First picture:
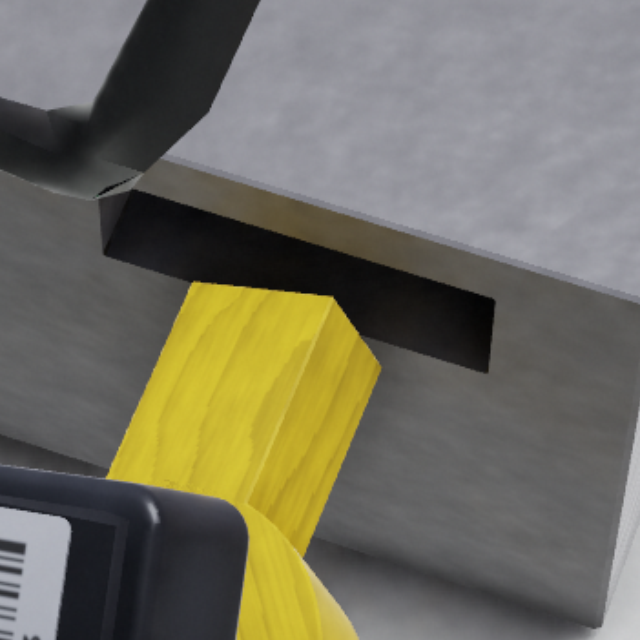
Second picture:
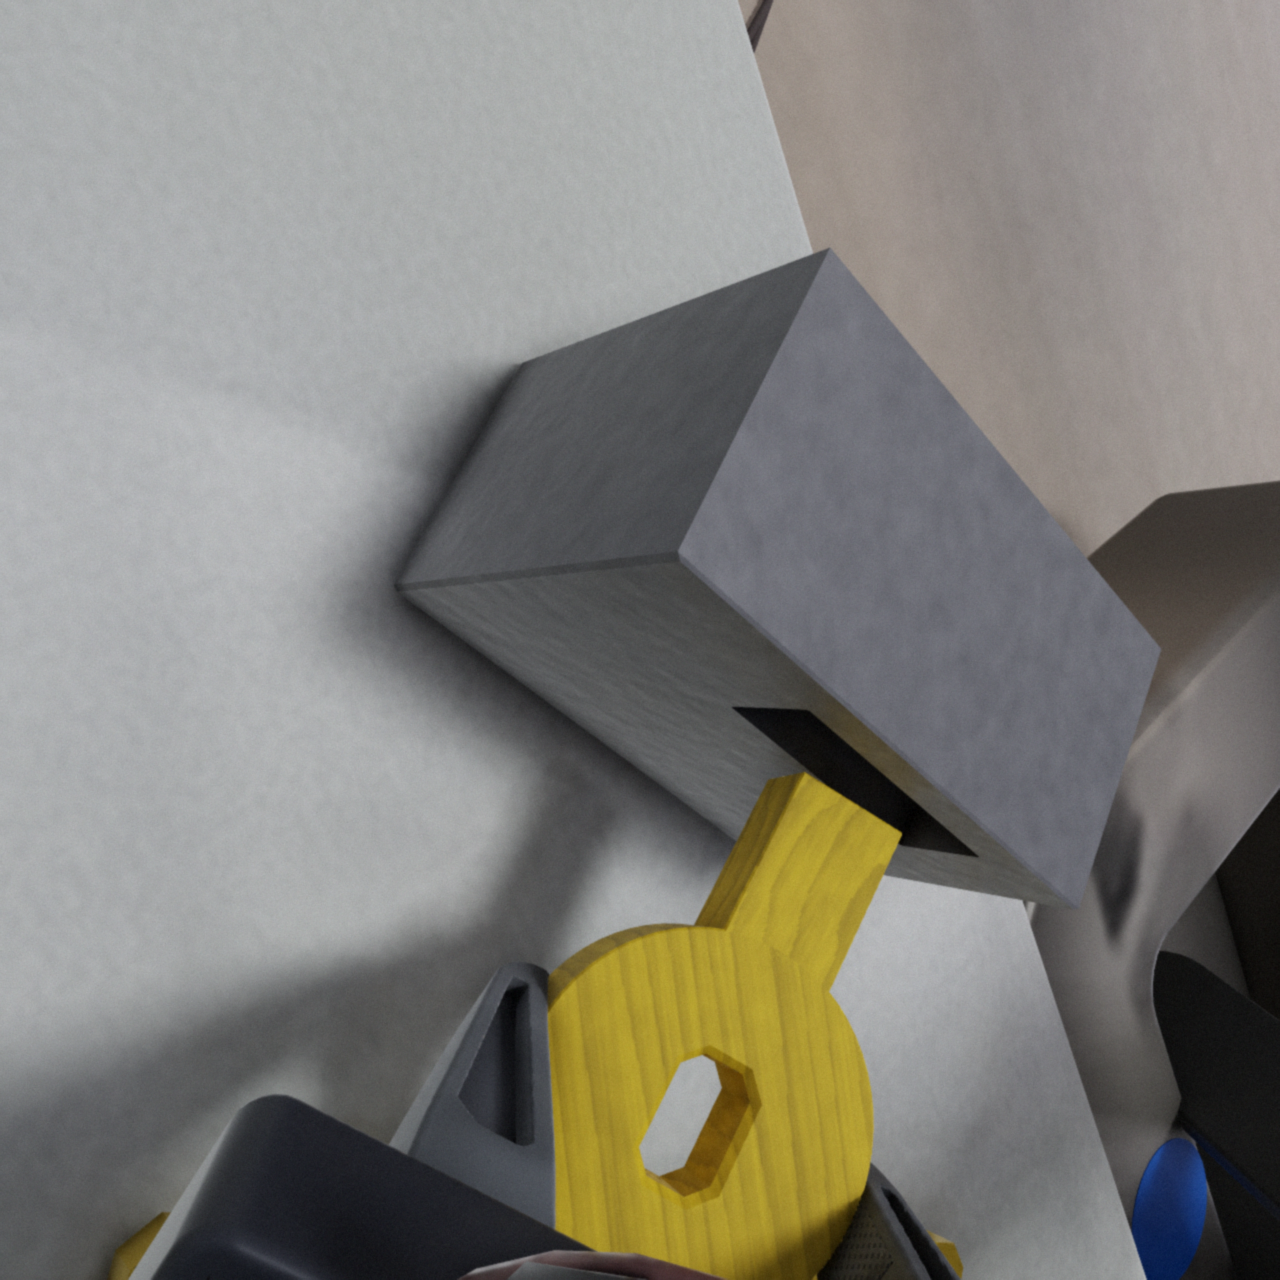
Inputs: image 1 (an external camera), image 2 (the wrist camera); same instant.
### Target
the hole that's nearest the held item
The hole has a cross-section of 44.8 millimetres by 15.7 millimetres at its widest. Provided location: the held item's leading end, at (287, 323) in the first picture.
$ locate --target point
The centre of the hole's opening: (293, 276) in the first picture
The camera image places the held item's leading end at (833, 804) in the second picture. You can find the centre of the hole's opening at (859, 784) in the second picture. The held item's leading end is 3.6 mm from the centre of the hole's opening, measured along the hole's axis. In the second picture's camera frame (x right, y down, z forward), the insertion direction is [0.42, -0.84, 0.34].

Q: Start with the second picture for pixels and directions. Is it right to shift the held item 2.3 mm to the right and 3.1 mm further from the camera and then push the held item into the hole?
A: No. That move goes the wrong way. Tilt the held item's rear end 4° to the right, pivoting on its leading end. Roll it 24° clockwise, as seen from its rear end. Shift the held item 2.3 mm to the right and 3.1 mm nearer to the camera. Then guide it straight in.
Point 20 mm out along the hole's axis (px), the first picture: (229, 428)
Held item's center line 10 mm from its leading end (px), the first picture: (254, 401)
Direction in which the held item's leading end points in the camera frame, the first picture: [0.37, -0.85, 0.39]
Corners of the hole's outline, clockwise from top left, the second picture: (730, 706), (808, 709), (980, 857), (900, 845)
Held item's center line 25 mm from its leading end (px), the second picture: (761, 953)
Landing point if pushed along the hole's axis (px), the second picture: (842, 784)
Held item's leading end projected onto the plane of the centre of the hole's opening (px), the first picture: (298, 296)

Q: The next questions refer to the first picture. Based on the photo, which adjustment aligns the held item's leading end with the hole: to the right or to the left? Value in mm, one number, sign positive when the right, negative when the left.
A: -1.3
